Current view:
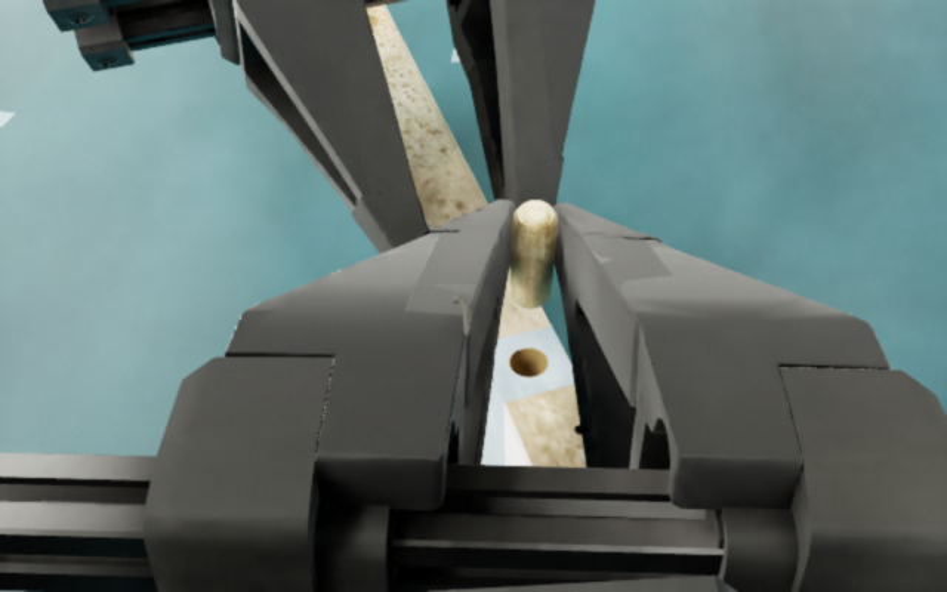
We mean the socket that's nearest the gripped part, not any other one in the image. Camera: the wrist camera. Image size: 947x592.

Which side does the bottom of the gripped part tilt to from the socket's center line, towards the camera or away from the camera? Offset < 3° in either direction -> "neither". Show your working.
Bottom at (530, 295)
20 mm back along its center line: (534, 231)
If it were straight, that would be at (530, 214)
The difference has a component of 14.8 px towards the camera
At about 3.54 px/mm, that's 14.8 / 3.54 = 4.2 mm
Its top leans asin(4.2 / 20) = 12° that way, so its bottom points away from the camera
Answer: Away

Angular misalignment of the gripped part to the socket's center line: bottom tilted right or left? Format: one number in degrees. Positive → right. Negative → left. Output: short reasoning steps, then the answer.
Bottom at (530, 295)
20 mm back along its center line: (534, 231)
If it were straight, that would be at (530, 214)
The difference has a component of 4.0 px right
At about 5.61 px/mm, that's 4.0 / 5.61 = 0.7 mm
Its top leans asin(0.7 / 20) = 2° that way, so its bottom points left
Answer: -2

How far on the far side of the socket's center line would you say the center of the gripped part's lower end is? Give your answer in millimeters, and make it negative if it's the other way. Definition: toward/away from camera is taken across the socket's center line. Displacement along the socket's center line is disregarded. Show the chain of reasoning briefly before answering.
Bottom at (530, 295), socket at (528, 362)
Gap along the axis ≈ 17.0 mm
Pushed straight in, it lands at (529, 354)
Its miss has a component of 7.5 px away from the camera
Scale that way ≈ 3.57 px/mm
Offset = 7.5 / 3.57 = 2.1 mm
Answer: 2.1
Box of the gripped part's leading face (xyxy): [509, 278, 550, 312]
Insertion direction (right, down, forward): [0.03, 0.73, 0.69]
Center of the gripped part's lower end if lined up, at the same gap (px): (529, 302)
